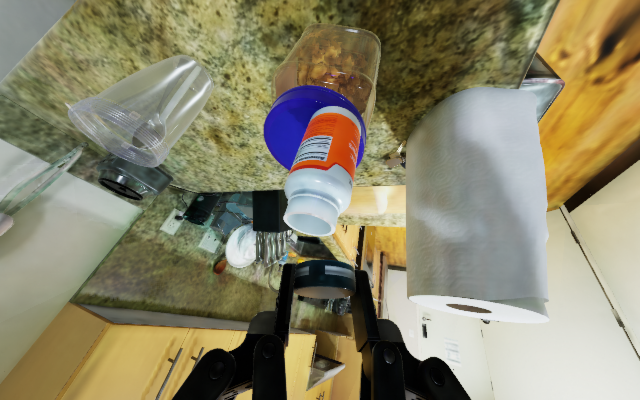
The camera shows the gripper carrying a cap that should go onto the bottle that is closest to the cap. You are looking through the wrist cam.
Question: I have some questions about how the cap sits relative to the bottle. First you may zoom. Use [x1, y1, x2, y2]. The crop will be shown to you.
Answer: [270, 170, 430, 330]
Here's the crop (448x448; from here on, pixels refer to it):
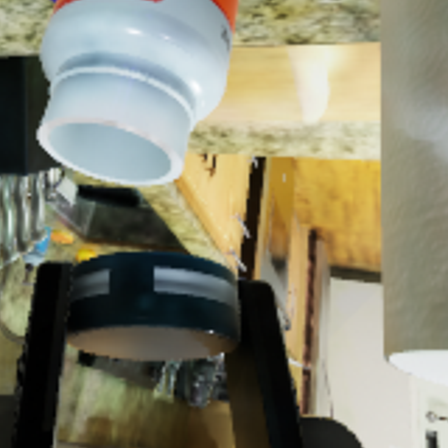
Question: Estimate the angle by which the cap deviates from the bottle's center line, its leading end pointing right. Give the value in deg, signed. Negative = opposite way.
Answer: -10
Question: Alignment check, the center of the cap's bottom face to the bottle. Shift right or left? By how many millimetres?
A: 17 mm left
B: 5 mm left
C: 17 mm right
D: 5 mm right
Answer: A
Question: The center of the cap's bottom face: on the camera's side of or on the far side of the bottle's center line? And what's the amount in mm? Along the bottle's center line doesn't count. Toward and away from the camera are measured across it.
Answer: Far side, 8 mm
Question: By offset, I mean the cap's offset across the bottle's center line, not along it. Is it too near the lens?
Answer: No
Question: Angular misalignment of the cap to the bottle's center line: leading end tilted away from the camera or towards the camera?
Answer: Away
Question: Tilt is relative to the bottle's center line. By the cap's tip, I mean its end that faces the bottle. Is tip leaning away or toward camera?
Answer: away
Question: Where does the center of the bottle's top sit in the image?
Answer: [109, 154]
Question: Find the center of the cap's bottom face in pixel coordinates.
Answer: [151, 279]
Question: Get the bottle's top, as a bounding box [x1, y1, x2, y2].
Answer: [37, 116, 183, 185]
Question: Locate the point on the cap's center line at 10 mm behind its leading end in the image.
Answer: [151, 325]
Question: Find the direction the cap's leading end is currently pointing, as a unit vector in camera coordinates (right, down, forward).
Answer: [0.03, -0.80, 0.60]
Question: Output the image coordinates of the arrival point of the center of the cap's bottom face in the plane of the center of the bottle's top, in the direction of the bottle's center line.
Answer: [171, 182]
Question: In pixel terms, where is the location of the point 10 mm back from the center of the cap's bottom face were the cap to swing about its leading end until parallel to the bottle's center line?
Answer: [142, 325]
